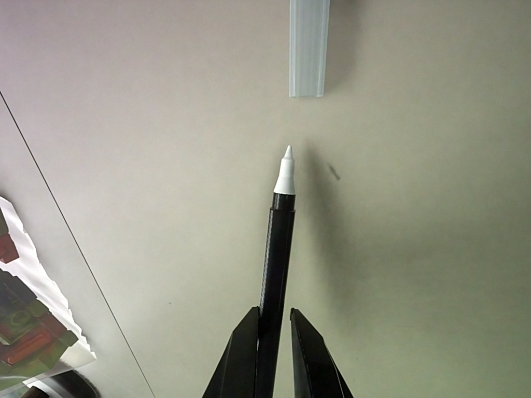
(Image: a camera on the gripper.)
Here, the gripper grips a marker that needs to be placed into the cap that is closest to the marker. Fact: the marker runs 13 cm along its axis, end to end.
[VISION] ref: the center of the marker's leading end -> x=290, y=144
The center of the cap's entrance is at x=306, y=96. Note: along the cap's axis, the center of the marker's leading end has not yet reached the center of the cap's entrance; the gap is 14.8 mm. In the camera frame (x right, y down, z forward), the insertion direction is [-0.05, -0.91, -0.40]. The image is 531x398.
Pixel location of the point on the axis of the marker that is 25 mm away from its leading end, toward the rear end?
x=282, y=212

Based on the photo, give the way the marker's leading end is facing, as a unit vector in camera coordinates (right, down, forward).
[0.10, -0.99, -0.14]

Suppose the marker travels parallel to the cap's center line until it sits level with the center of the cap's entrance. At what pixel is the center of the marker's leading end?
x=290, y=98

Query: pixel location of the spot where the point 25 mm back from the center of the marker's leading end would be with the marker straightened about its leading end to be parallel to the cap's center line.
x=289, y=207

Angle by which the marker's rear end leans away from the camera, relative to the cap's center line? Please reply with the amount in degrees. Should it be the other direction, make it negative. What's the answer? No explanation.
-17.0

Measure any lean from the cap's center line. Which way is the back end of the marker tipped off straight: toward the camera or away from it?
The back end is tipped toward the camera.

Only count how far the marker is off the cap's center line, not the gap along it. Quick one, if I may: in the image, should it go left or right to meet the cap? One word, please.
right

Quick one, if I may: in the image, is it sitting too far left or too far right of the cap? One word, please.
left

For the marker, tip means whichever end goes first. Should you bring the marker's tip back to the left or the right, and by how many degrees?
The left, 5.6°

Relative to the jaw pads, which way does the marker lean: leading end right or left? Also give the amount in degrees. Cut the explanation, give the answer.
right, 1.0°

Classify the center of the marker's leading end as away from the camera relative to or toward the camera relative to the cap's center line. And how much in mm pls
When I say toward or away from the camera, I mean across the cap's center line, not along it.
Unclear from this view: somewhere between 8 mm toward and 6 mm away. A closer look or another angle would help.
